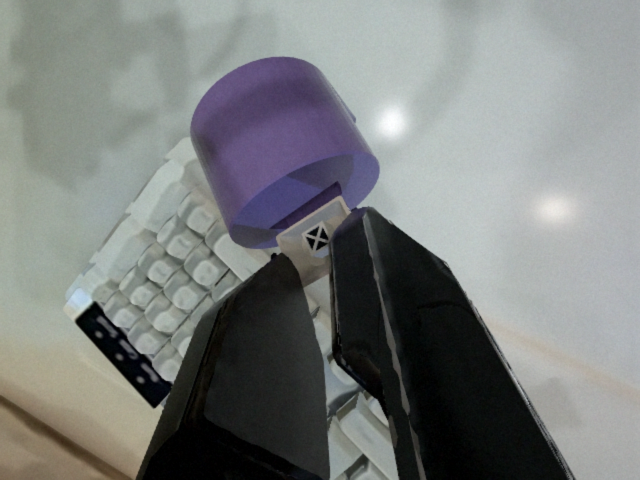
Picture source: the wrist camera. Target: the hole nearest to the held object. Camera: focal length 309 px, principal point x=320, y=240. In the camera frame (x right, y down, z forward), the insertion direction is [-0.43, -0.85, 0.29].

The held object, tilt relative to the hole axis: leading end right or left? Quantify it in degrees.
right, 2.1°
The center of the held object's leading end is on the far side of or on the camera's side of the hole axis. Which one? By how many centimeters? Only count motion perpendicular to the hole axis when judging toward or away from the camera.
far side, 0.29 cm
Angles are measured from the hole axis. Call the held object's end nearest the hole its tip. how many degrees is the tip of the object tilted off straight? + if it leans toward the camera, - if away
-1.8°
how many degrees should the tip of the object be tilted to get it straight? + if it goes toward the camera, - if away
+1.8°
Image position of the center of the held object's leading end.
x=313, y=219
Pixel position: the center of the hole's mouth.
x=309, y=208
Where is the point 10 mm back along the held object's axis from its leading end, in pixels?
x=326, y=248
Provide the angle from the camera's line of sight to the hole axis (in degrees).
67.2°
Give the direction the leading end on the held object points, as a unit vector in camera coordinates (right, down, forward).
[-0.40, -0.86, 0.32]
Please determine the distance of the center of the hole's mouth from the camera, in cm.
9.1 cm
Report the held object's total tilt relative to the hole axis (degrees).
2.7°
